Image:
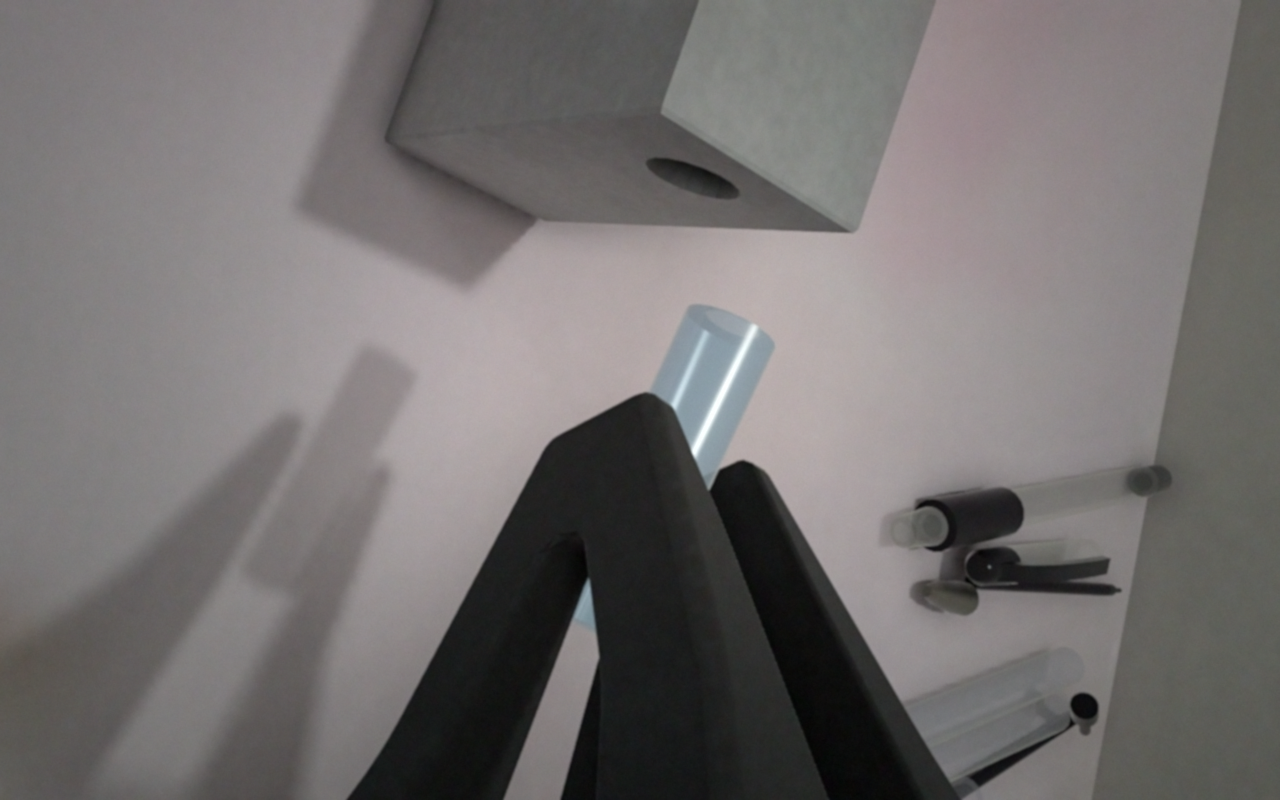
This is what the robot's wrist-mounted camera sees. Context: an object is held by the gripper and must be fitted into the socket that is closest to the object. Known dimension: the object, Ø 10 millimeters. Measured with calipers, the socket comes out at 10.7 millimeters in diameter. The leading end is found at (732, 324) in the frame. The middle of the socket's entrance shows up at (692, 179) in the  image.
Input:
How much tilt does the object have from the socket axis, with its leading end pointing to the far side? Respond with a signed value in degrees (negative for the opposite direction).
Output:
8
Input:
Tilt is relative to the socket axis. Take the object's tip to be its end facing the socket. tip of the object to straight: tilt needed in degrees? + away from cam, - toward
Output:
-8°
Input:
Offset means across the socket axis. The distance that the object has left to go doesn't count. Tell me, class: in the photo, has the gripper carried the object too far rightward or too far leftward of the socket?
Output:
It has carried it too far rightward.
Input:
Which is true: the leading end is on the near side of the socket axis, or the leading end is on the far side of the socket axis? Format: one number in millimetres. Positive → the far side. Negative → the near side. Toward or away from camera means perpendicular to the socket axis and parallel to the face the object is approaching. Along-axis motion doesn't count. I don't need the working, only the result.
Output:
-2.5
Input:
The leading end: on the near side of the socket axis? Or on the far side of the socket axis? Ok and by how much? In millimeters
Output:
near side, 2.5 mm
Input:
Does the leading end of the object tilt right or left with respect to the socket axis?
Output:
right
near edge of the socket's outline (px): (695, 165)
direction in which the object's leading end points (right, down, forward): [0.42, -0.89, 0.20]
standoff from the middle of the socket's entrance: 13.6 mm
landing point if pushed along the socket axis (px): (775, 200)
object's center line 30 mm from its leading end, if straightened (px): (636, 602)
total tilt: 10°
